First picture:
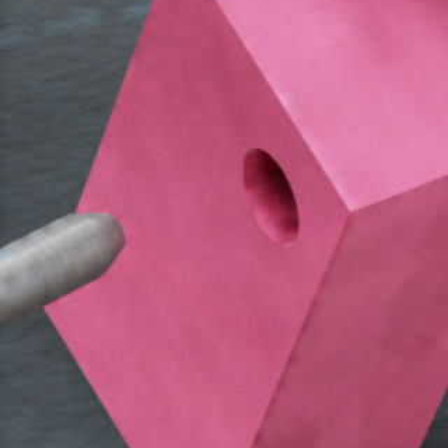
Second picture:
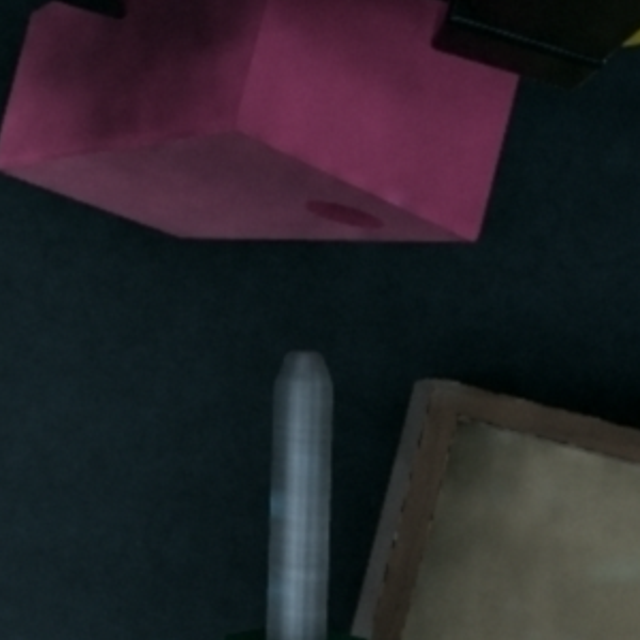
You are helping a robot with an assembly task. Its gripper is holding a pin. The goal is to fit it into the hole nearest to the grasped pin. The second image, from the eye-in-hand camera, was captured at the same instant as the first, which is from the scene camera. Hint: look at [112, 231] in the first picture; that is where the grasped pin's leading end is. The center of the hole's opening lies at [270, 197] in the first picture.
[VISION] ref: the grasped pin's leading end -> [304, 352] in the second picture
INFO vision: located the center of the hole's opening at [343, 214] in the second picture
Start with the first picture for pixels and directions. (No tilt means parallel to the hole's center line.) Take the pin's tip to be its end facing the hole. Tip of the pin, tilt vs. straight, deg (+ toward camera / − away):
-12°
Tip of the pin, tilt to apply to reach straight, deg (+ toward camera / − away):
12°
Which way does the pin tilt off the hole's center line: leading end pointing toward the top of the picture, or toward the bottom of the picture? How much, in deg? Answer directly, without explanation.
5° up
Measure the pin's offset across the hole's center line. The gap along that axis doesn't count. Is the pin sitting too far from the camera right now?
No
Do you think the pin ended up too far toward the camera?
Yes
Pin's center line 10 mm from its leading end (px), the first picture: [38, 269]
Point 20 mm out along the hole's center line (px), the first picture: [99, 263]
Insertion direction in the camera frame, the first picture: [0.80, -0.33, 0.50]
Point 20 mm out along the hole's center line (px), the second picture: [303, 371]
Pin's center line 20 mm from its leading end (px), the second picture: [299, 518]
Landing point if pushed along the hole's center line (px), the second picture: [340, 209]
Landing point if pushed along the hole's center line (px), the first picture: [265, 173]
